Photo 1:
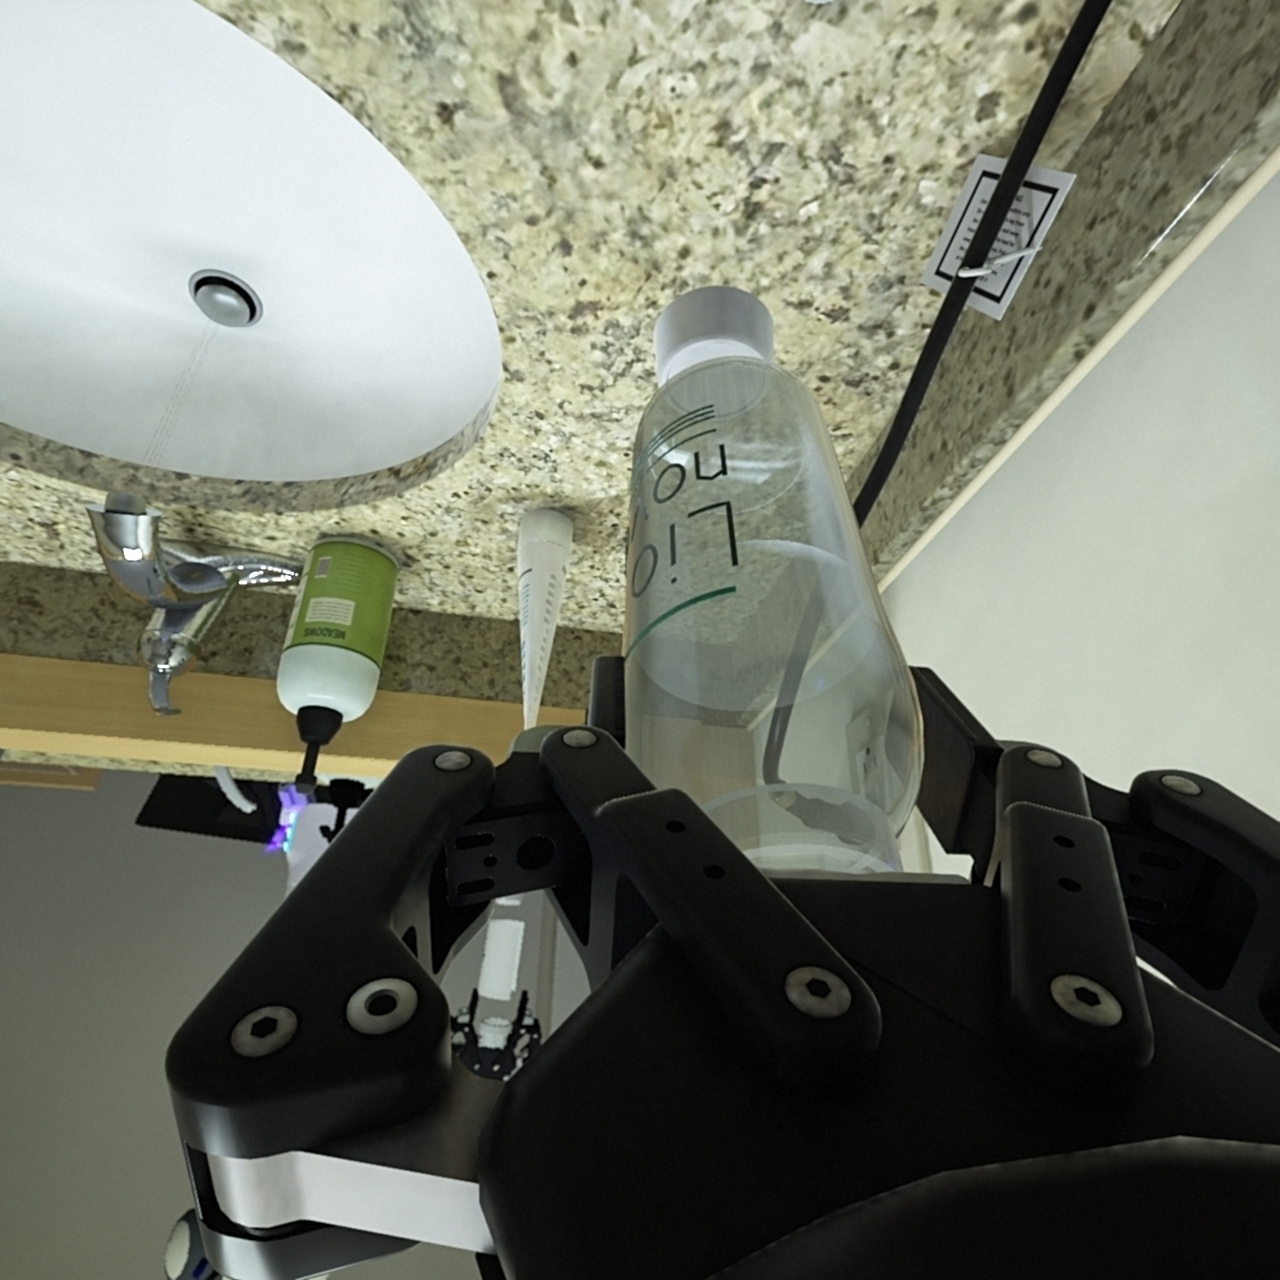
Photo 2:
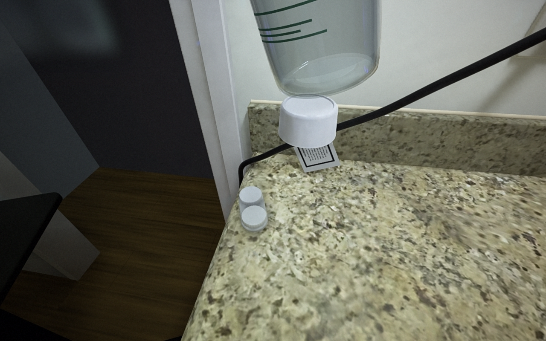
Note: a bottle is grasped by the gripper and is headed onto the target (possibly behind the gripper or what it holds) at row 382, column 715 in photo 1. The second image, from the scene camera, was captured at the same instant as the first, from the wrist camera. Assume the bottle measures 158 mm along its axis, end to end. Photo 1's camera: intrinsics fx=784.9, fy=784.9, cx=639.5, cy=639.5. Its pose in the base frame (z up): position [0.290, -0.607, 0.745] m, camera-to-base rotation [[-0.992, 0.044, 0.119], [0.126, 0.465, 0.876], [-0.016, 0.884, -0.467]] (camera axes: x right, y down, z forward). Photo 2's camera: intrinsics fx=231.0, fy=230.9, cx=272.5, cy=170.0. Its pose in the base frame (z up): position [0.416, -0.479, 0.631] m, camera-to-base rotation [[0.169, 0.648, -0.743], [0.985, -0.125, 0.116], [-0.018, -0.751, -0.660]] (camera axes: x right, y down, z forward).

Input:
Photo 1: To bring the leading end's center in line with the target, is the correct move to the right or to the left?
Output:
Left
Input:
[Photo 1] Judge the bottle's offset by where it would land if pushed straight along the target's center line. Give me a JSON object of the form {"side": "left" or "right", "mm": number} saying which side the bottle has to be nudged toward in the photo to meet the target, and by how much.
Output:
{"side": "left", "mm": 3}
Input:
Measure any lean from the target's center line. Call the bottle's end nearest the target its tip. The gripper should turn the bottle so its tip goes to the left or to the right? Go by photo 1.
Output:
So the tip goes to the right.
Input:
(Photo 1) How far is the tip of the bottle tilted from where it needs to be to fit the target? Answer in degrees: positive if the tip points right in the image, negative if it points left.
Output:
-2°
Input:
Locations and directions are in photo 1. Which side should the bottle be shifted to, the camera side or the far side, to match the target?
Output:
The camera side, 9 mm.
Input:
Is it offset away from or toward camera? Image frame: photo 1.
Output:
Away
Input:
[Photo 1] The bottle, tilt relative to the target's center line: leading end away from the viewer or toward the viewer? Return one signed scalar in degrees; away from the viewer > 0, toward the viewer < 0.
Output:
16
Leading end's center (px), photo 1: [728, 440]
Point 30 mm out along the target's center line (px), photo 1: [718, 462]
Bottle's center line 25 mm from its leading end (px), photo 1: [734, 490]
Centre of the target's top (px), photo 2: [309, 103]
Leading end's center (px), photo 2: [325, 75]
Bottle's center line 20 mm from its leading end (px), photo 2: [319, 37]
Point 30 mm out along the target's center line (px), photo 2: [314, 47]
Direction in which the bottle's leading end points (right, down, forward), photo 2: [0.29, 0.72, 0.64]
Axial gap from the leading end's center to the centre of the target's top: 14 mm
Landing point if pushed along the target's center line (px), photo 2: [322, 100]
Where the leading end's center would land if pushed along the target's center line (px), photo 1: [726, 404]
